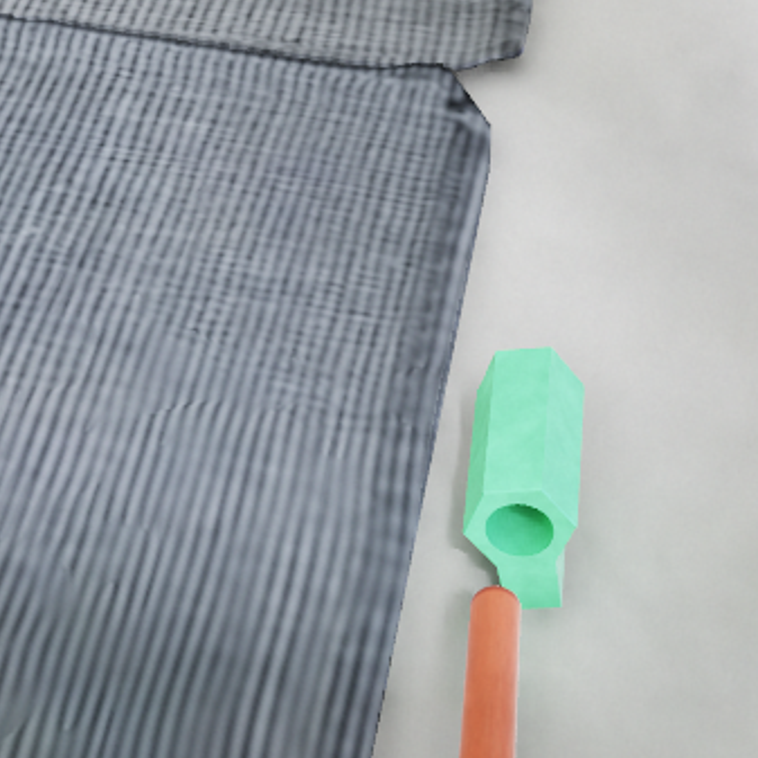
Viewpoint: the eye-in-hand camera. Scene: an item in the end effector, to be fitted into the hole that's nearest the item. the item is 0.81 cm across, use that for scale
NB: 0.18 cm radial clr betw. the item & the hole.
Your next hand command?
Tilt the item's rear end 14° away from the camera, pivoting on its leading end. Shift the item 2.9 mm right and 5.4 mm away from the camera. Then slide it straight in.
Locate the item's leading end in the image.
(495, 606)
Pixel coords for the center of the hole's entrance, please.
(519, 530)
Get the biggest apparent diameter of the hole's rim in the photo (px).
69 px
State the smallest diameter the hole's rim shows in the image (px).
52 px
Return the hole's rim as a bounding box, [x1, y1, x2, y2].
[485, 504, 554, 556]
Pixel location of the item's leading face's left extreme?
(470, 603)
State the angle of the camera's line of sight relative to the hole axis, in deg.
44°
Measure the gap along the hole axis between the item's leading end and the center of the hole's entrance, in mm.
22.4 mm
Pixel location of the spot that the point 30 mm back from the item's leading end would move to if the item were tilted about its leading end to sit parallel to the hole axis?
(483, 755)
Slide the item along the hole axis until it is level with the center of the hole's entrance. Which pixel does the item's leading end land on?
(504, 504)
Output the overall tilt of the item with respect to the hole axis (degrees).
14°
